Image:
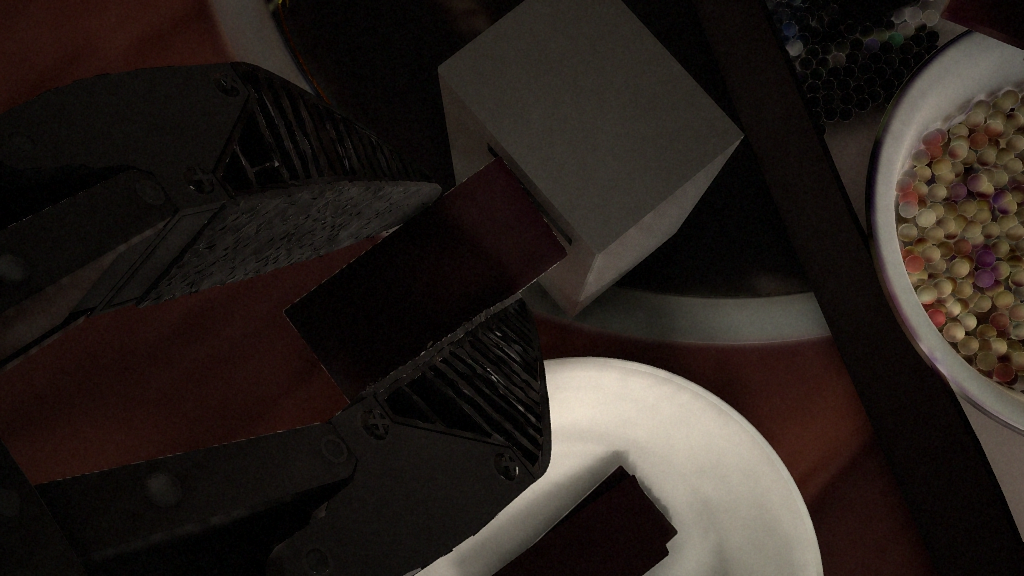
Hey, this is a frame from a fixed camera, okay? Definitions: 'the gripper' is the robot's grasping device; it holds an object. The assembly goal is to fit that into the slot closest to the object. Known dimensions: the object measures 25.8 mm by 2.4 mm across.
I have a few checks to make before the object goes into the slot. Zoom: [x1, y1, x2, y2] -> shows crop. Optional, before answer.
[220, 40, 650, 470]
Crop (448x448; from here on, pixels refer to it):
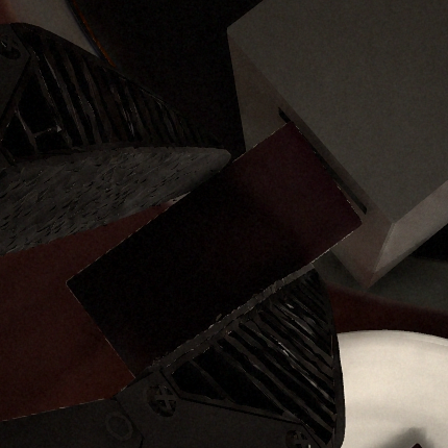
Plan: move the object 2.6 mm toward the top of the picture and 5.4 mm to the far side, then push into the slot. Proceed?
Not yet. Swing the object's tail end 3° toward the bottom of the picture and 4° to the far side, pivoting on its leading end. Twist it 14° counterclockwise, as seen from its tail end. Then make that move, and push it straight in.
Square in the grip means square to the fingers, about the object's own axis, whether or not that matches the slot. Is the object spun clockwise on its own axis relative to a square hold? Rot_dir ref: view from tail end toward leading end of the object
Yes
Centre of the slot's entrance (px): (322, 160)
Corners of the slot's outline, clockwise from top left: (278, 106), (367, 208), (365, 215), (278, 114)
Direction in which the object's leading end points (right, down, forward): [0.79, -0.58, 0.20]
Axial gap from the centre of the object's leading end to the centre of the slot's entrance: 1.7 mm
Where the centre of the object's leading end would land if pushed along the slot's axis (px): (333, 167)
